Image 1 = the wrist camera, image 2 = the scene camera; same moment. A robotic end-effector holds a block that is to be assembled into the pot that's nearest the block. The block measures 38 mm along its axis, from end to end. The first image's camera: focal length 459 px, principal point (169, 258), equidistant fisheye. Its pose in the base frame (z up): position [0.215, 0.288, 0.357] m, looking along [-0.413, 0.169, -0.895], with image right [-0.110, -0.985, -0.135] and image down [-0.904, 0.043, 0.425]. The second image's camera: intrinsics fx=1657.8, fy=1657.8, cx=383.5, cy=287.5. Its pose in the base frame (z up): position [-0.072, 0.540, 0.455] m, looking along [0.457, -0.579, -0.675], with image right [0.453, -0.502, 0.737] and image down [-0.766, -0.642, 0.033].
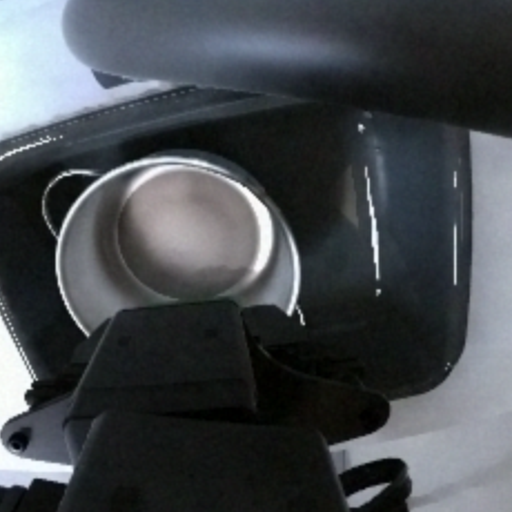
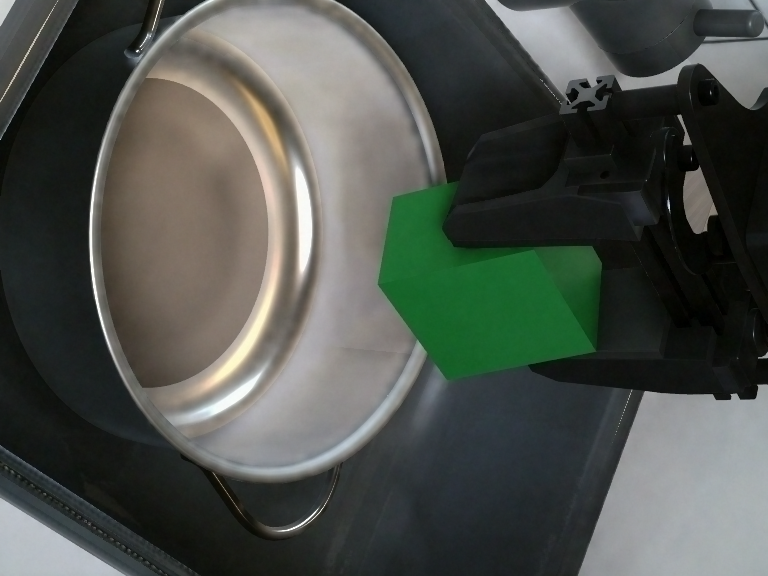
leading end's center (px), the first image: (196, 330)
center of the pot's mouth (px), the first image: (174, 280)
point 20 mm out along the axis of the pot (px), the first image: (168, 301)
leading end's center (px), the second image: (420, 289)
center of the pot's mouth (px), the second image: (290, 235)
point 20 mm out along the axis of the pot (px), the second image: (349, 236)
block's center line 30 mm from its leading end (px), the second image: (538, 263)
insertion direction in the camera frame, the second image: [-0.74, -0.03, 0.67]
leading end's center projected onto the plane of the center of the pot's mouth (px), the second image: (310, 284)
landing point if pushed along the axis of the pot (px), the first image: (202, 288)
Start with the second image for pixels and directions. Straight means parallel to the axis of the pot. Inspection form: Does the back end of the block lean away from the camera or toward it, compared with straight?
The back end leans 17° away from the camera.
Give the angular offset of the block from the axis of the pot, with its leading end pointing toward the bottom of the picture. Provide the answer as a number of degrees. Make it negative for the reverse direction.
13
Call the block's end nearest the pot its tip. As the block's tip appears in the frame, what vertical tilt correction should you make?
Tip tilted up
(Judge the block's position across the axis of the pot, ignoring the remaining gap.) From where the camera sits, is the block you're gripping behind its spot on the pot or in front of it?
Behind
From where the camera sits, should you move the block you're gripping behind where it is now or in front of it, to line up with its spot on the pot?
In front
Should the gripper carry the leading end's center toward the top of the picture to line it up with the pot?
yes
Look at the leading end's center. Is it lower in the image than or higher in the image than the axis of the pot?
lower
